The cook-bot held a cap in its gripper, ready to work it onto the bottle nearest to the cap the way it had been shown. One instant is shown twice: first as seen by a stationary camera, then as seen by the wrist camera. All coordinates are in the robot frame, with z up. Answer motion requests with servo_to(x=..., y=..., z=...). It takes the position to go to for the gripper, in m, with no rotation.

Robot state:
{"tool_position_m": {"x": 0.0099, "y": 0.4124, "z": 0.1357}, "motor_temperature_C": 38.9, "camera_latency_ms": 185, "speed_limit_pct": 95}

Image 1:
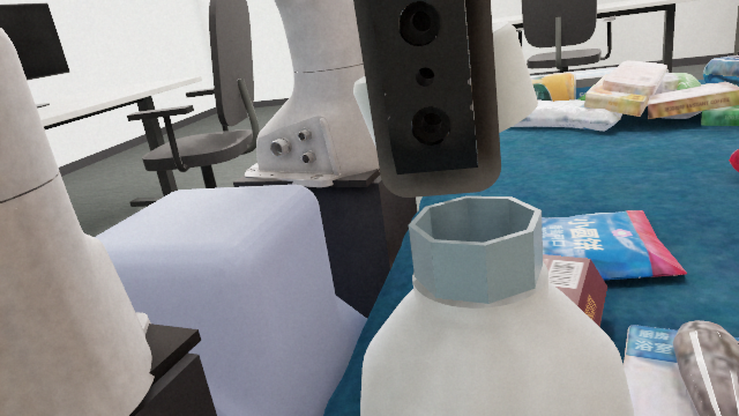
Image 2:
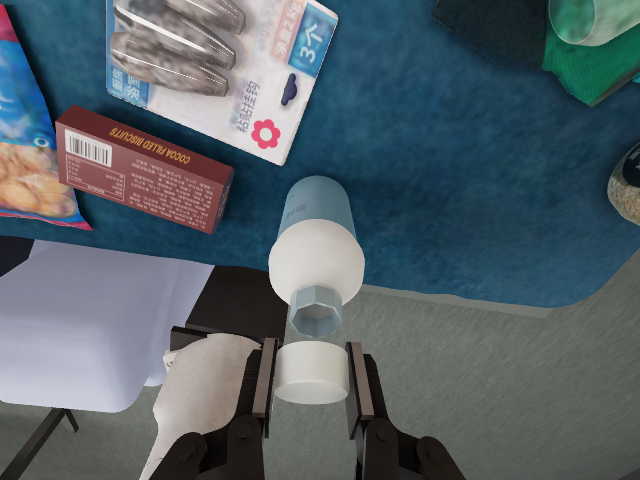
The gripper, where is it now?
{"x": 0.0099, "y": 0.4124, "z": 0.1357}
